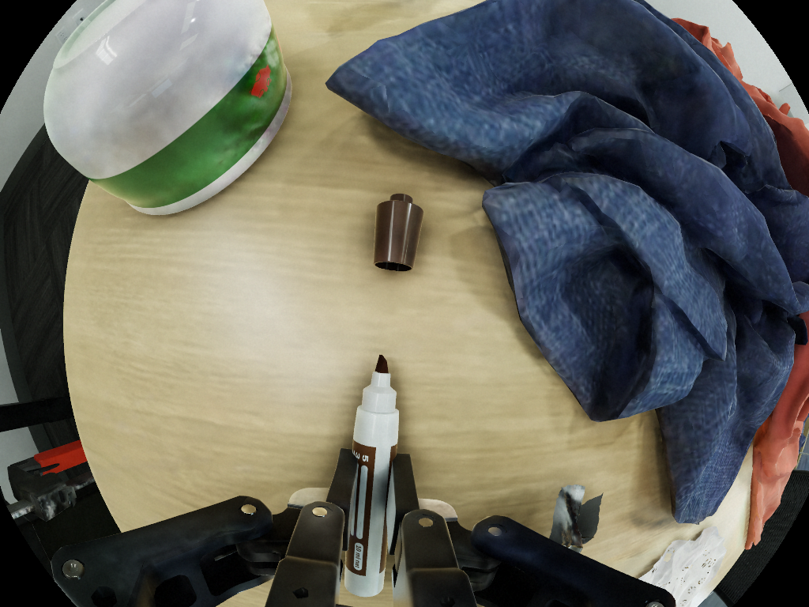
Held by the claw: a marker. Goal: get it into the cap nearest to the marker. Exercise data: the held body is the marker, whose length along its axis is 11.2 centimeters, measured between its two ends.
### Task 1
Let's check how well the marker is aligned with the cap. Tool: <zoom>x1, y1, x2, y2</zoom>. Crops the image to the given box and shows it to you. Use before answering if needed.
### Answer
<zoom>240, 240, 500, 500</zoom>
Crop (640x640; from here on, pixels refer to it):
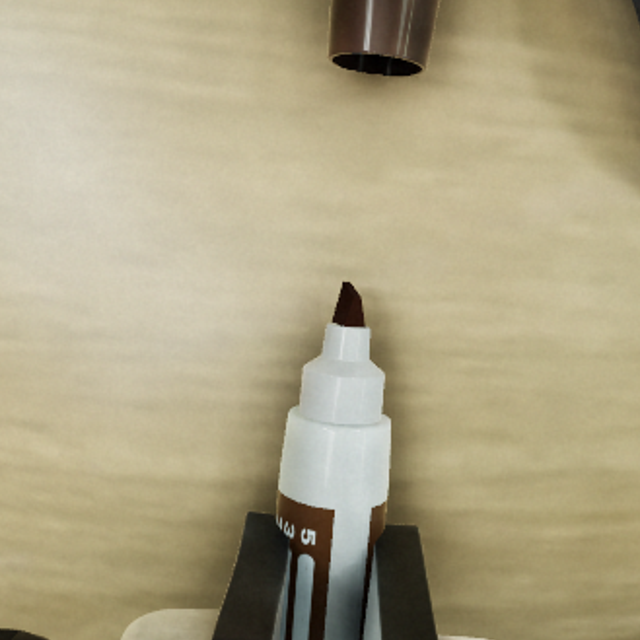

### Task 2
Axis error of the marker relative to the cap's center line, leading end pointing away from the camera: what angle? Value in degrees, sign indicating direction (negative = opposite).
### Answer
0.8

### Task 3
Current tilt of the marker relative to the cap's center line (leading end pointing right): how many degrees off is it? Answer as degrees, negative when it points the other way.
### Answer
-0.5

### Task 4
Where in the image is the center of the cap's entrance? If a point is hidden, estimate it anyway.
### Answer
(377, 65)

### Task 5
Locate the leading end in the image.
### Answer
(351, 282)

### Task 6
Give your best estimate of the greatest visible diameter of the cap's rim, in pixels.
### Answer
90 px

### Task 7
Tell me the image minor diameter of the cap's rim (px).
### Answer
20 px

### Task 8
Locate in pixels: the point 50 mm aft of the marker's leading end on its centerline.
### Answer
(323, 584)

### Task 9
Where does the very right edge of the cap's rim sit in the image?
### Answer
(422, 70)

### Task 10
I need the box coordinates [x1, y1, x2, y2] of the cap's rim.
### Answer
[332, 53, 422, 75]

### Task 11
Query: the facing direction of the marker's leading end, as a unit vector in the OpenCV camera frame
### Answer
[0.10, -0.99, 0.12]

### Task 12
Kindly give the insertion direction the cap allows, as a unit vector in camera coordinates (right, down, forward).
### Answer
[0.11, -0.99, 0.11]

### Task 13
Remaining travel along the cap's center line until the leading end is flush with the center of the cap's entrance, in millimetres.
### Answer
33.3 mm

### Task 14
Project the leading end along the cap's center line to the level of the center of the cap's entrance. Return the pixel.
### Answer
(375, 67)

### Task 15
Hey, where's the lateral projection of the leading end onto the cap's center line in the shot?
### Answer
(352, 283)

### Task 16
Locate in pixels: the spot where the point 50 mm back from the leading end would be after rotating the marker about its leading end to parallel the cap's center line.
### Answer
(321, 582)

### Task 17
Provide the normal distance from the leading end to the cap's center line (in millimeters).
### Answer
2.0 mm
